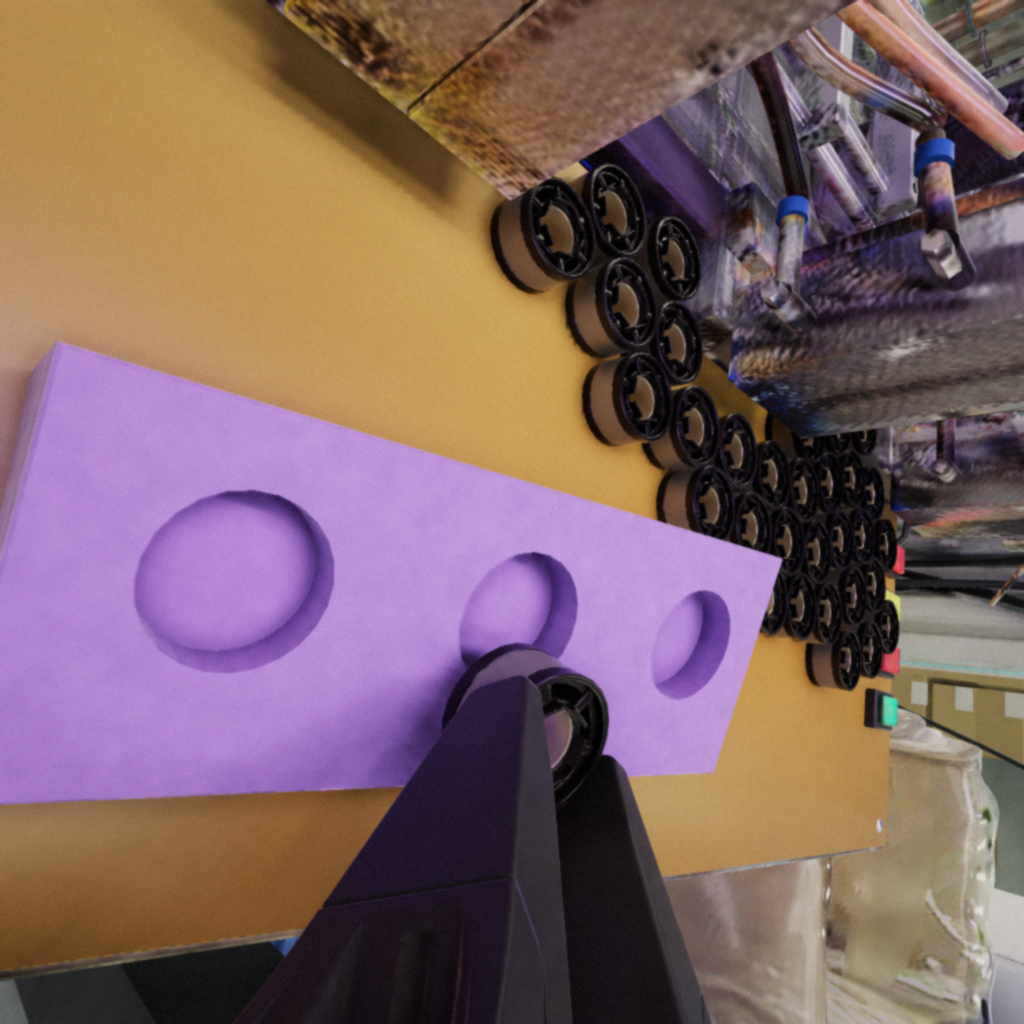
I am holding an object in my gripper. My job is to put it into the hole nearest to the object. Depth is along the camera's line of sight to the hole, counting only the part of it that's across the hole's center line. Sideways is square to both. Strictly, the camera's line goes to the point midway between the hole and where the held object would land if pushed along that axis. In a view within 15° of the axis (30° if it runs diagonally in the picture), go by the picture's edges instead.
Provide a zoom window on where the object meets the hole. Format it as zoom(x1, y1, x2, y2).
zoom(290, 500, 770, 980)
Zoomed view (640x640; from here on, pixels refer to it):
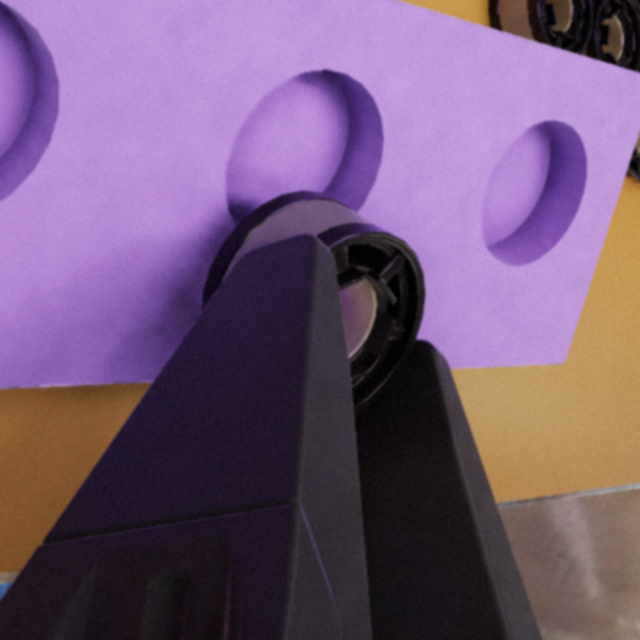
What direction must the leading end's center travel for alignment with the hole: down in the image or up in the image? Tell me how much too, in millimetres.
15 mm up
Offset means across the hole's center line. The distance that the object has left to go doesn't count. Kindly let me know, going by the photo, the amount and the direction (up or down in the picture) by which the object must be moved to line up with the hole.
Up, 15 mm
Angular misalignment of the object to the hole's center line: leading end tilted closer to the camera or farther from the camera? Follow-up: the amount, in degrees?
1 deg closer
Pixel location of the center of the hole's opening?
(308, 162)
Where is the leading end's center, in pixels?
(285, 281)
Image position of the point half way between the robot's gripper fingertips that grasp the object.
(335, 298)
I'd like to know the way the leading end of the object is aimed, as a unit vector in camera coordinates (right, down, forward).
[-0.57, -0.21, 0.79]
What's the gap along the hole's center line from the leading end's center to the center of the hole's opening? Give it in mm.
5 mm
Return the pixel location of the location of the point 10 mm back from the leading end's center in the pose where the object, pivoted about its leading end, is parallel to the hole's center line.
(328, 316)
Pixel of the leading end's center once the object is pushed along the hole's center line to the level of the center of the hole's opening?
(264, 263)
